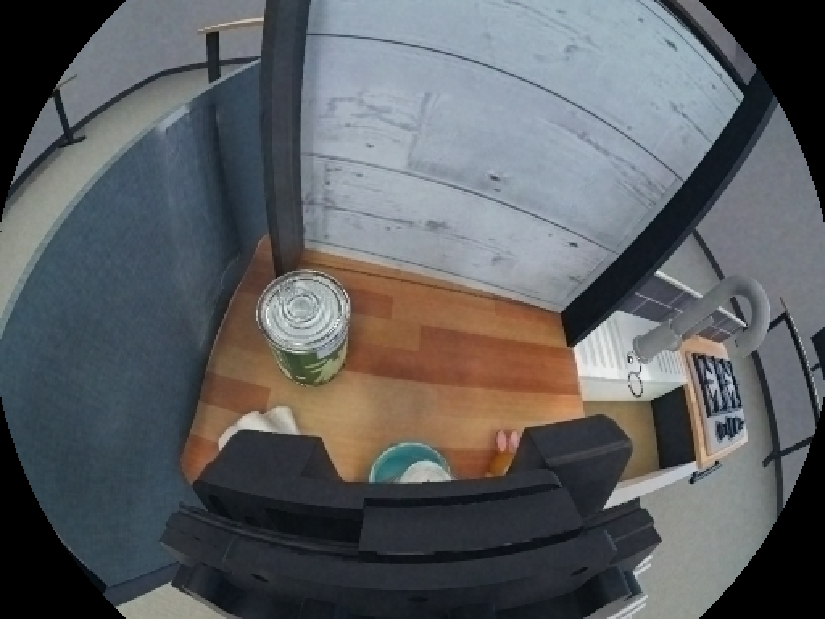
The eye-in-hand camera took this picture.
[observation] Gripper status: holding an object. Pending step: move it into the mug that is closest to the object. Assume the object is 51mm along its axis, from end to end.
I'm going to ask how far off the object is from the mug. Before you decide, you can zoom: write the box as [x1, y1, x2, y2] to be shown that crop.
[320, 400, 510, 590]
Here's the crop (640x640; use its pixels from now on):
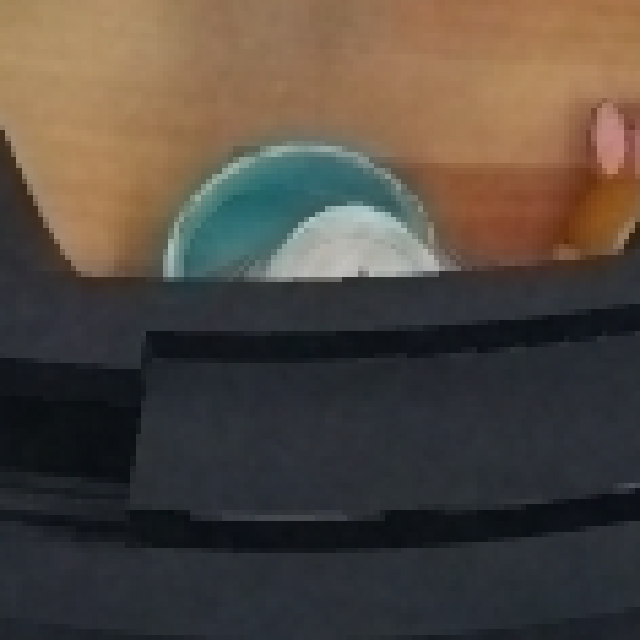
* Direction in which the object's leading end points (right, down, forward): [0.04, 0.46, 0.89]

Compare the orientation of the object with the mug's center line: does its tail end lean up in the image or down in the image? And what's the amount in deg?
Can't tell exactly from this view: somewhere between 21 deg up and 18 deg down. A closer look or another angle would help.

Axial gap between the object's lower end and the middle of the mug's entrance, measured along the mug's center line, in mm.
Hard to tell when looking along the axis: roughly 2 to 24 mm. A side view would help.
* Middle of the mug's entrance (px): (308, 278)

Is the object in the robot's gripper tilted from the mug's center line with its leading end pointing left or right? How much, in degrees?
Unclear from this view: somewhere between 15 deg left and 25 deg right. A closer look or another angle would help.
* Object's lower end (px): (351, 273)
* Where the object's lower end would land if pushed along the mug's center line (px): (344, 273)

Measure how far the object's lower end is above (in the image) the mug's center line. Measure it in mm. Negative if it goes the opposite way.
1.1
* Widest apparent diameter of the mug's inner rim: 262 px
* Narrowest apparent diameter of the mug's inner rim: 252 px
